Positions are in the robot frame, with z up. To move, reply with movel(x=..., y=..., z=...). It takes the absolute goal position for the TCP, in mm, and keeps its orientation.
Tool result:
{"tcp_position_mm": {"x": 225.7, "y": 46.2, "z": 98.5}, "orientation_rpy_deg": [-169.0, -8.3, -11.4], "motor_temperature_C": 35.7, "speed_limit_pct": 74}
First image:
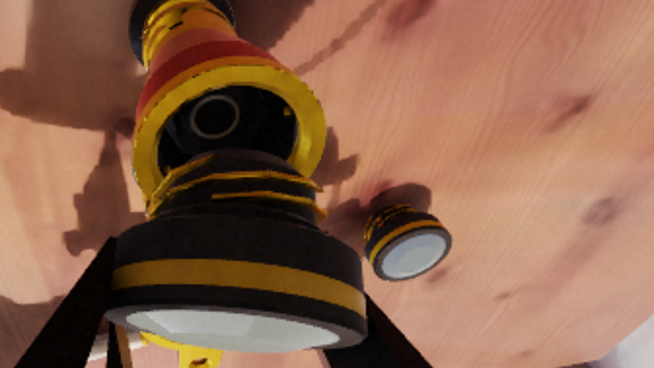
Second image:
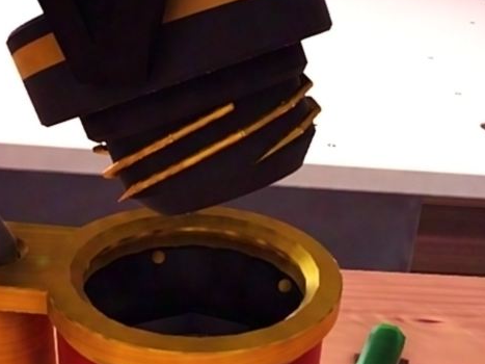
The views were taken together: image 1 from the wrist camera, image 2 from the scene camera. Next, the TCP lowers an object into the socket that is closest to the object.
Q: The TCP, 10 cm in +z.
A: movel(x=225.7, y=46.2, z=198.5)
